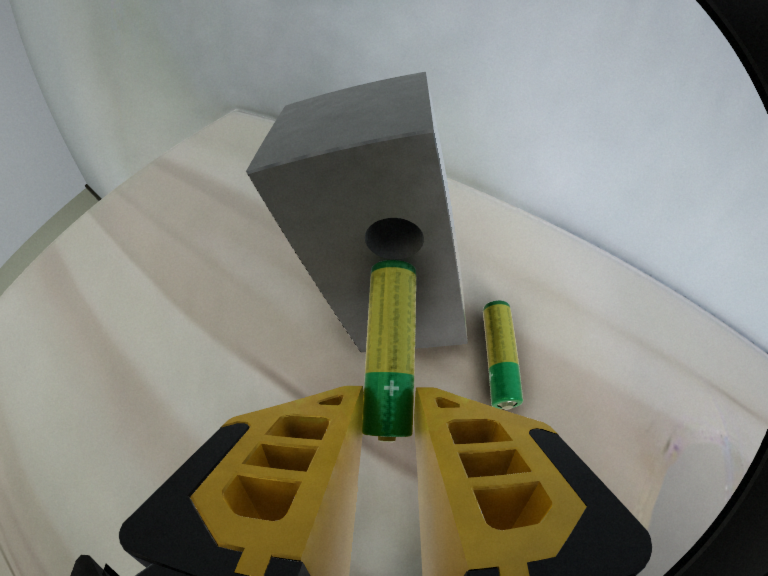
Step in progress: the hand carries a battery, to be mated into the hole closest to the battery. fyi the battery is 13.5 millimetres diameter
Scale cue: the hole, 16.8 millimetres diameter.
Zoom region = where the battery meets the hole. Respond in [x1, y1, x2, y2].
[250, 130, 570, 450]
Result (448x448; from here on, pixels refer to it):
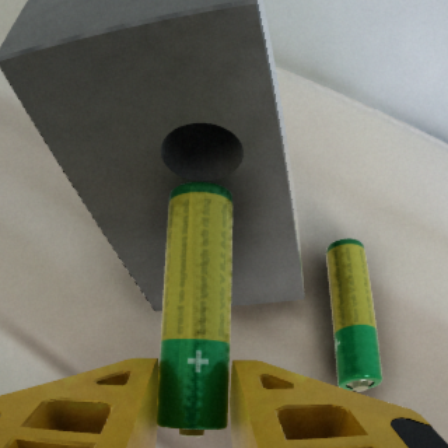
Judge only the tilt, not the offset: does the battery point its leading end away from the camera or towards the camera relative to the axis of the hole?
Towards
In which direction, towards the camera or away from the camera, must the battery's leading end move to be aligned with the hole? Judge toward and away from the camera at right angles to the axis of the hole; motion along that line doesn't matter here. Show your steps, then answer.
Leading end at (201, 191), hole at (201, 153)
Gap along the axis ≈ 2.3 mm
Pushed straight in, it lands at (201, 183)
Its miss has a component of 30.3 px away from the camera
Scale that way ≈ 3.22 px/mm
Offset = 30.3 / 3.22 = 9.4 mm
Answer: Towards
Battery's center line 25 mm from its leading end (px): (196, 306)
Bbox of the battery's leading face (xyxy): [169, 178, 232, 204]
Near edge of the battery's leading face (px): (202, 178)
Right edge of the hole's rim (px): (243, 155)
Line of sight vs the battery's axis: 66°
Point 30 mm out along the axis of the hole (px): (196, 282)
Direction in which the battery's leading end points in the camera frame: [0.04, -0.93, 0.36]
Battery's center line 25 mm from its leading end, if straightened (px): (196, 294)
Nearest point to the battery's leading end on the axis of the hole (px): (201, 161)
